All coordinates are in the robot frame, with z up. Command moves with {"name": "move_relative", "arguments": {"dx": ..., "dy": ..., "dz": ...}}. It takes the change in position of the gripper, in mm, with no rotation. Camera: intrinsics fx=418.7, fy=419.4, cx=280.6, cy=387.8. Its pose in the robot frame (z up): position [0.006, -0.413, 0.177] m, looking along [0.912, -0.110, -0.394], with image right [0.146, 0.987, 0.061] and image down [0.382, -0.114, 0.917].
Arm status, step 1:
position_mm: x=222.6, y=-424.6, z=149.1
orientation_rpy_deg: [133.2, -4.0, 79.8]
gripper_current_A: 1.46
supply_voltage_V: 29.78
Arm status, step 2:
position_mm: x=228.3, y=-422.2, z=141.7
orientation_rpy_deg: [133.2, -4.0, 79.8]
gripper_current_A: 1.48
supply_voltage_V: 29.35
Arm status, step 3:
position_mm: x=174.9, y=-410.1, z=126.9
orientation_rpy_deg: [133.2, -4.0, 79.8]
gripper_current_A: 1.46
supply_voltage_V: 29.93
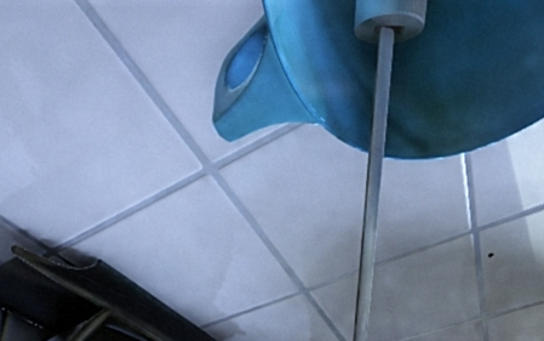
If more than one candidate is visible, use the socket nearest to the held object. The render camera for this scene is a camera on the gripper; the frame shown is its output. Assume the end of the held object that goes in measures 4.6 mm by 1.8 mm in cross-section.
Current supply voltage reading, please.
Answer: 29.93 V
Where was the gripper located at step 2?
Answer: x=228.3, y=-422.2, z=141.7
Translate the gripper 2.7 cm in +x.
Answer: {"name": "move_relative", "arguments": {"dx": 27.0, "dy": 0.0, "dz": 0.0}}
